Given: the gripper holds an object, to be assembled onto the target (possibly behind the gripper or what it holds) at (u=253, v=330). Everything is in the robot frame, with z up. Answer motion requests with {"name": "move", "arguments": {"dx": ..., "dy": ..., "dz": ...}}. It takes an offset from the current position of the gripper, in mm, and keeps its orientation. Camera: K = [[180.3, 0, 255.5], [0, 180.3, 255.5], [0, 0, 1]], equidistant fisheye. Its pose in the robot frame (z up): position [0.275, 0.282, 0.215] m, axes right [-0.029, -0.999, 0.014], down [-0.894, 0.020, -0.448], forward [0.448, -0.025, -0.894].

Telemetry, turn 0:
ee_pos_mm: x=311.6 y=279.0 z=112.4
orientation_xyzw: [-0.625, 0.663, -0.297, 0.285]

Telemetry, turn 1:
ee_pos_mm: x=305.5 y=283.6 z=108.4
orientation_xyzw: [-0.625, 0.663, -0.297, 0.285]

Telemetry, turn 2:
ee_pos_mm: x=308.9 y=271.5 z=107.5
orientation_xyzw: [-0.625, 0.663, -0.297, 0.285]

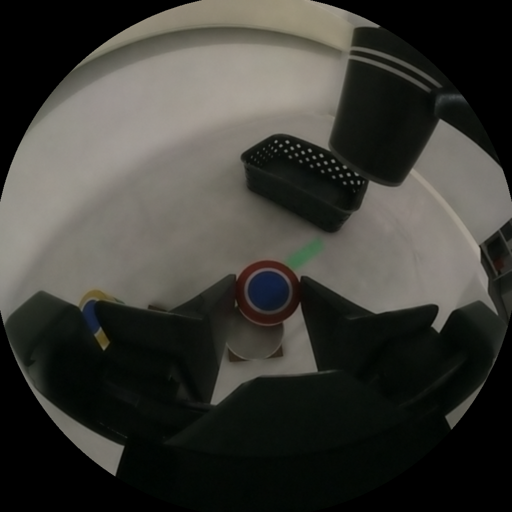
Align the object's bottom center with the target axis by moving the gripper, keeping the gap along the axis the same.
{"name": "move", "arguments": {"dx": -22.7, "dy": 9.4, "dz": 0.0}}
